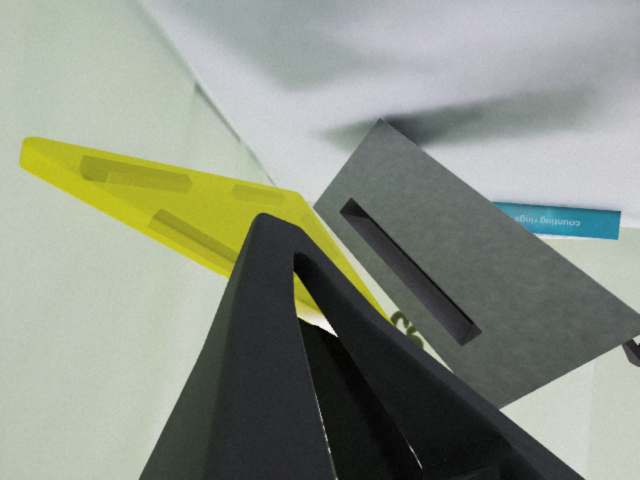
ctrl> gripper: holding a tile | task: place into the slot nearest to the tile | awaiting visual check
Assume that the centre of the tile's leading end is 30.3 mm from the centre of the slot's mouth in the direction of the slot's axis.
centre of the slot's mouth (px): (399, 262)
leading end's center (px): (347, 271)
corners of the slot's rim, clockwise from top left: (351, 197), (483, 332), (461, 346), (339, 212)
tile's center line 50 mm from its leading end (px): (222, 303)
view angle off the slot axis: 19.0 deg
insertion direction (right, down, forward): [0.58, 0.03, 0.81]
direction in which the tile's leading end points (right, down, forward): [0.55, -0.02, 0.83]
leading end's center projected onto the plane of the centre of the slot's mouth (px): (381, 266)
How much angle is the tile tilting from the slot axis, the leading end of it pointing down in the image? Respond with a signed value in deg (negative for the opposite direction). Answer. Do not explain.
-3.1
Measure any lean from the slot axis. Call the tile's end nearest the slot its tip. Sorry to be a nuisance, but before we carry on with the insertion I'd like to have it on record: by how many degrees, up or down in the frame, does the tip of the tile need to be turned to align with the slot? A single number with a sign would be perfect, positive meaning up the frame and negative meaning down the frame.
-3.1°
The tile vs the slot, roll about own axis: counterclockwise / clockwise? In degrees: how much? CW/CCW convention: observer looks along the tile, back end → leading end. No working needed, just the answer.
clockwise, 6.1 deg
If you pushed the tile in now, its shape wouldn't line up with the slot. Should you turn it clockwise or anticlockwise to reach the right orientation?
Turn it anticlockwise.
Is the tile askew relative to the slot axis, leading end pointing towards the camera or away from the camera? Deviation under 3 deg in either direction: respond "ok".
ok
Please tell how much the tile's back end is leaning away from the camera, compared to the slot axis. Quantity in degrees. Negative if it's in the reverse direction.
-1.7
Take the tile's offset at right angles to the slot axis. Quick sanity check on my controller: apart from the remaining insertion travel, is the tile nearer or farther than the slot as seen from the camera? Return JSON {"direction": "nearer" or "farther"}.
{"direction": "farther"}
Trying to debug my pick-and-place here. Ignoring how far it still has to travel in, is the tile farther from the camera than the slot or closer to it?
Farther
